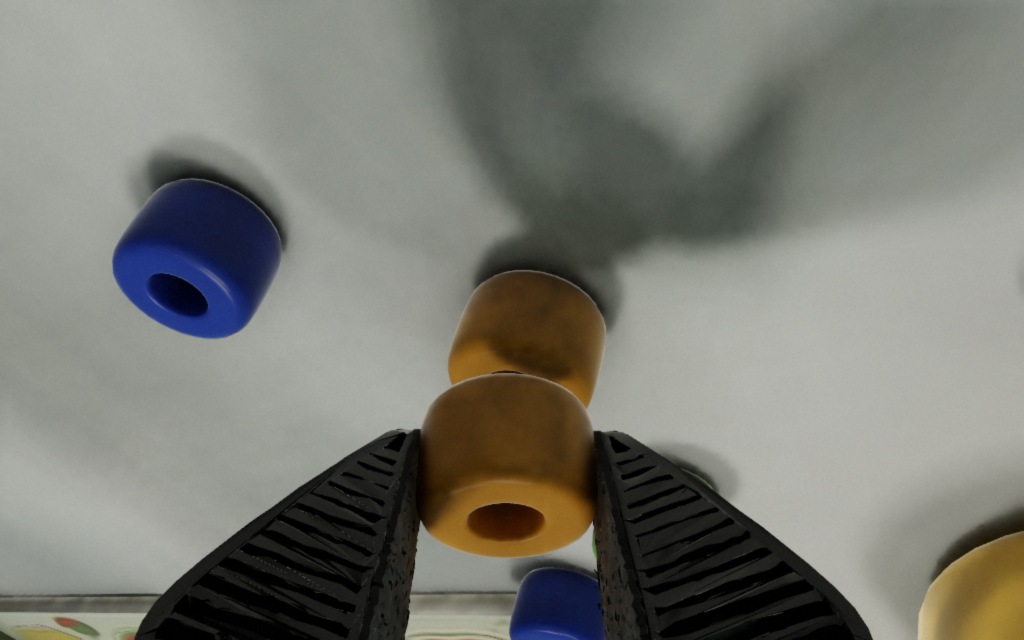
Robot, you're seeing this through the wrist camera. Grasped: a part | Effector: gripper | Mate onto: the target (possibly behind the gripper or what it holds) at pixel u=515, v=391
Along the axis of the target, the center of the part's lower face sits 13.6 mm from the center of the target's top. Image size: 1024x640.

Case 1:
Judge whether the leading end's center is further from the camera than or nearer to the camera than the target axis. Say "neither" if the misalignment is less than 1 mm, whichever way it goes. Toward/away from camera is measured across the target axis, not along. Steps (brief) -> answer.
Leading end at [507, 417], target at [515, 391]
Gap along the axis ≈ 13.6 mm
Pushed straight on, it lands at [526, 353]
Its miss has a component of 40.2 px nearer to the camera
Scale that way ≈ 3.3 px/mm
Offset = 40.2 / 3.3 = 12.2 mm
Final answer: Nearer
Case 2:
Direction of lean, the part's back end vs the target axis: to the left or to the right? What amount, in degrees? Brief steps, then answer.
Leading end at [507, 417]
10 mm back along its center line: [506, 470]
If it were straight, that would be at [492, 468]
The difference has a component of 14.7 px to the right
At about 6.39 px/mm, that's 14.7 / 6.39 = 2.3 mm
Its back end leans asin(2.3 / 10) = 13° that way, so its leading end points to the left
Final answer: Right, 13°
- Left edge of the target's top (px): [447, 371]
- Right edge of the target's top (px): [584, 412]
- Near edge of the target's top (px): [528, 350]
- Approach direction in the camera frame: [0.24, -0.74, 0.62]
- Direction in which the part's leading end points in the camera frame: [0.01, -0.77, 0.64]
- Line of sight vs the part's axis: 56°
